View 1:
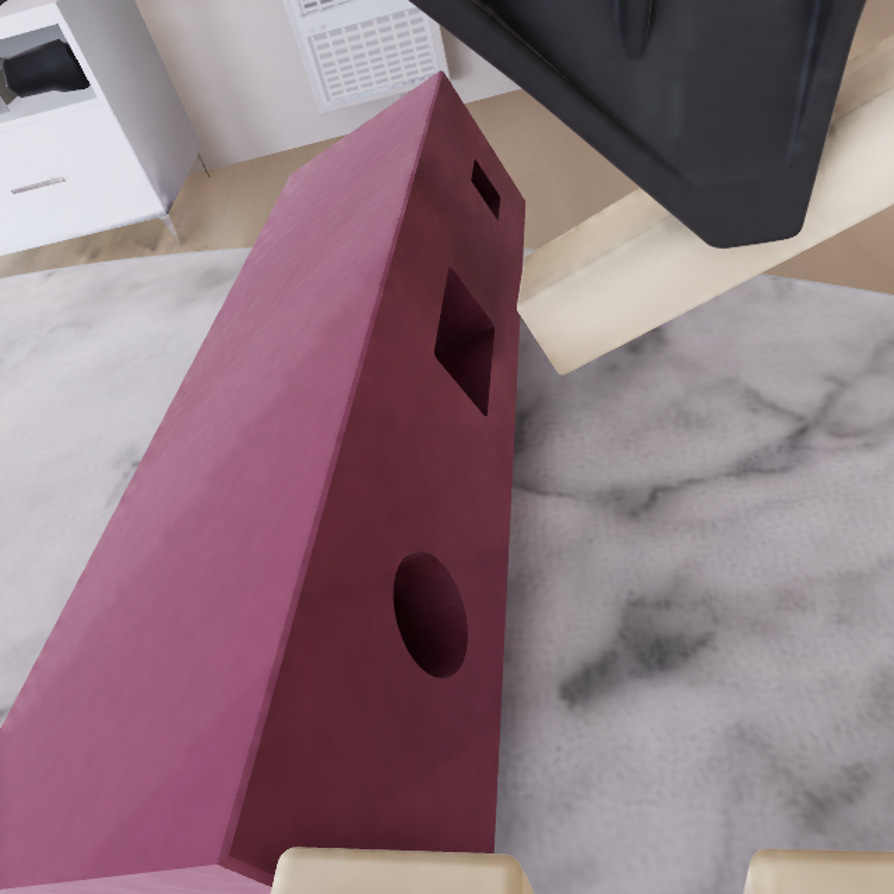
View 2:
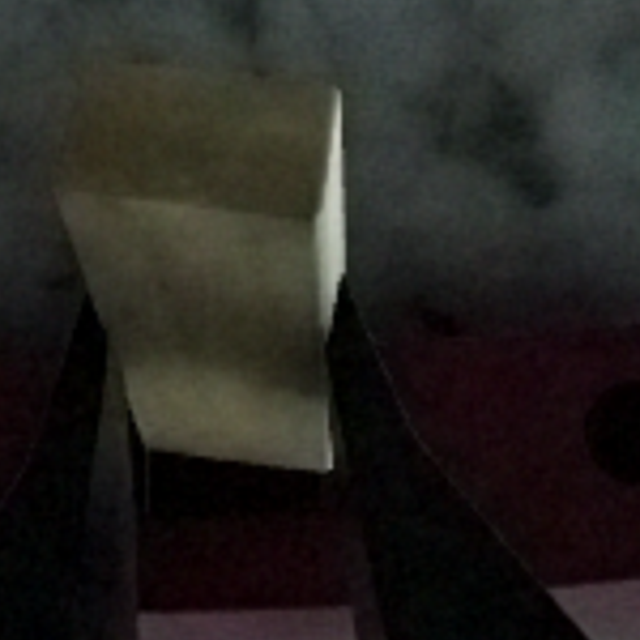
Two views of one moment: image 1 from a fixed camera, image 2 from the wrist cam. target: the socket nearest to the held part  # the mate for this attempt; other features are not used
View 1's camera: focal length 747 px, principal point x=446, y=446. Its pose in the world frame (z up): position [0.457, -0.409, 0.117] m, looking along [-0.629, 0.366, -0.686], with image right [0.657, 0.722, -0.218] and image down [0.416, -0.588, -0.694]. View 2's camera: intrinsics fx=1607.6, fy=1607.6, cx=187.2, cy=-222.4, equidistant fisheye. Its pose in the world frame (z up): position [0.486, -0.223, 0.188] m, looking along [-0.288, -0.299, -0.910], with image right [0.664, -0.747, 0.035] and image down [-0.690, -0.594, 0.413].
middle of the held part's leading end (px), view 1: x=539, y=314
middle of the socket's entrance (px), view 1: x=467, y=339
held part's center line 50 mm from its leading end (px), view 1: x=838, y=146
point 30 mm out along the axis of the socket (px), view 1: x=623, y=263
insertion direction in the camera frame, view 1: [-0.82, 0.34, 0.46]
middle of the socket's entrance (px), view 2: x=242, y=460
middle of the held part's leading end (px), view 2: x=245, y=413
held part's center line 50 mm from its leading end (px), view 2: x=216, y=252
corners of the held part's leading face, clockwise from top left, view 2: x=163, y=352, x=346, y=374, x=331, y=474, x=143, y=450
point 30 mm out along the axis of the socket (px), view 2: x=251, y=380
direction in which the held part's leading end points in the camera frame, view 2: [0.09, 0.67, 0.73]
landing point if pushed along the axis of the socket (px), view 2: x=241, y=448
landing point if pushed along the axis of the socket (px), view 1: x=473, y=346
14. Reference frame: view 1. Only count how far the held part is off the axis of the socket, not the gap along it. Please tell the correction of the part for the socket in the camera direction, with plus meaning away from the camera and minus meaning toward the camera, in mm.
-1.0 mm
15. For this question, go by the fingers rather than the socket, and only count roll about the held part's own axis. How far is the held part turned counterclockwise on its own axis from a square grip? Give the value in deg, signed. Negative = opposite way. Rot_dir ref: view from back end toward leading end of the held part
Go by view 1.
-13
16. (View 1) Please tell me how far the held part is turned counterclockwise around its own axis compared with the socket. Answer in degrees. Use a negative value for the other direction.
-12
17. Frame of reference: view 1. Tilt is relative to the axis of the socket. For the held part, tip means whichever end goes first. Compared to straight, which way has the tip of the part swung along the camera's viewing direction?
Toward the camera
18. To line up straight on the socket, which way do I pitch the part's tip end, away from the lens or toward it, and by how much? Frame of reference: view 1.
Away from the lens, 4°
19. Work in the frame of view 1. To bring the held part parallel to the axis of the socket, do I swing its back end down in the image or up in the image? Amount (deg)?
down, 4 degrees
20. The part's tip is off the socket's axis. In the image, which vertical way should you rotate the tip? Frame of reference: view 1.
Up
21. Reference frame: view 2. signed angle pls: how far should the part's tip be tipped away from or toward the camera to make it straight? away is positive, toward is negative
-2°
